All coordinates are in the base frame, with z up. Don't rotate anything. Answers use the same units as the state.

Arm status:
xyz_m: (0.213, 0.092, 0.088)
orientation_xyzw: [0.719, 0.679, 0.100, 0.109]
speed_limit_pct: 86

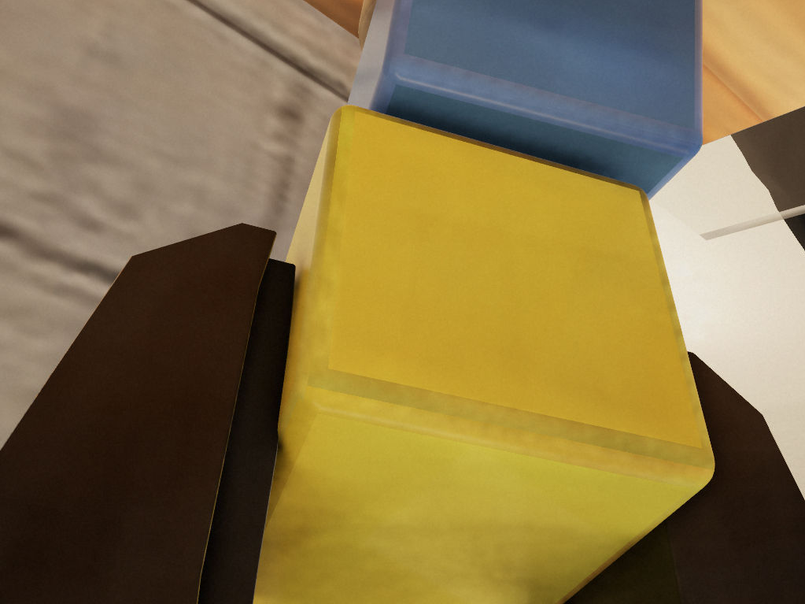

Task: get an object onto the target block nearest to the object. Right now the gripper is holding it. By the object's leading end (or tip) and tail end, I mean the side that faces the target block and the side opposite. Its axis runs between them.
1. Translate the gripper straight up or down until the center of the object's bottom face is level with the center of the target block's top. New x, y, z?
(0.213, 0.092, 0.076)
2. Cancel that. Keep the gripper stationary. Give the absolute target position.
(0.213, 0.092, 0.088)
